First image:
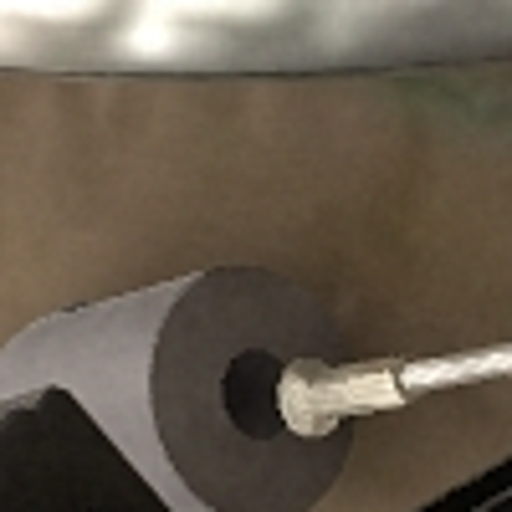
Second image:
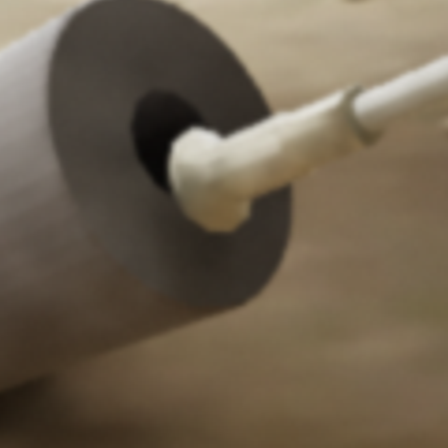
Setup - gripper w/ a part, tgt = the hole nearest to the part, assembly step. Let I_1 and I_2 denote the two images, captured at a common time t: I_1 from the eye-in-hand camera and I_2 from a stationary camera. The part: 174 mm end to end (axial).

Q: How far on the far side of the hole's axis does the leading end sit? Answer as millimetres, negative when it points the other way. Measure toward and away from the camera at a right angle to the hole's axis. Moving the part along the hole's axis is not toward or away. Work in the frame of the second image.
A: -2.3
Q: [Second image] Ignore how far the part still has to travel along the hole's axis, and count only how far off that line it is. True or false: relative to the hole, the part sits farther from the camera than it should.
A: False
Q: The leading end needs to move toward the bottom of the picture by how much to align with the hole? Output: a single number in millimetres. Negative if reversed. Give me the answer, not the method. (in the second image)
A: -4.0
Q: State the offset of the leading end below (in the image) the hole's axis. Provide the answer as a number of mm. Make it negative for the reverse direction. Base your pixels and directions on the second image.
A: 4.0
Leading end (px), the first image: (300, 399)
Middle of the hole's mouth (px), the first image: (258, 393)
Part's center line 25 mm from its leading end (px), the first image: (455, 369)
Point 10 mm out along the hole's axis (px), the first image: (315, 383)
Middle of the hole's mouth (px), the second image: (175, 145)
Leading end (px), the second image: (194, 187)
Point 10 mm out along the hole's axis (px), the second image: (259, 105)
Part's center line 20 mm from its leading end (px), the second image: (381, 107)
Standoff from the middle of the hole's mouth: 1.7 mm
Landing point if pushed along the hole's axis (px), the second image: (180, 193)
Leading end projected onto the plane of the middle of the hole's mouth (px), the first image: (290, 401)
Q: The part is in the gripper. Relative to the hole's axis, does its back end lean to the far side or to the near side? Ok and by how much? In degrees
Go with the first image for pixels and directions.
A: 0°
